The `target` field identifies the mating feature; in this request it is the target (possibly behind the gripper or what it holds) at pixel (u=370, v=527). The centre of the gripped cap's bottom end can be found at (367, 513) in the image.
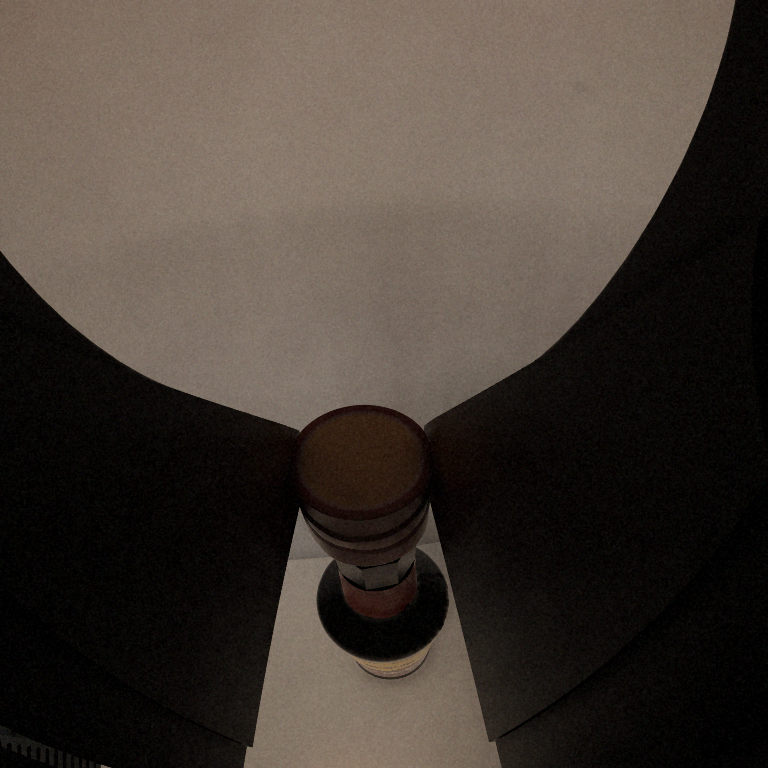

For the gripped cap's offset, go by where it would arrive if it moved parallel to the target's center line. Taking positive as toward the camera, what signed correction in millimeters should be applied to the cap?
-2.6 mm
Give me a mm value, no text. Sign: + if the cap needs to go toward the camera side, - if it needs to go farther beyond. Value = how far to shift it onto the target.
-2.6
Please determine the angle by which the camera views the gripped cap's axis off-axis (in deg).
31°
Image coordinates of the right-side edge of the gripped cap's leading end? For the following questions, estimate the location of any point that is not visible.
(427, 503)
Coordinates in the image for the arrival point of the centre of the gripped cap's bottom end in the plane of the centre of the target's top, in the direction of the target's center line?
(371, 535)
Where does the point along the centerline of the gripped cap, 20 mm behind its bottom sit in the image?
(361, 467)
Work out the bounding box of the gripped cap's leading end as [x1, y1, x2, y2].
[307, 465, 427, 568]
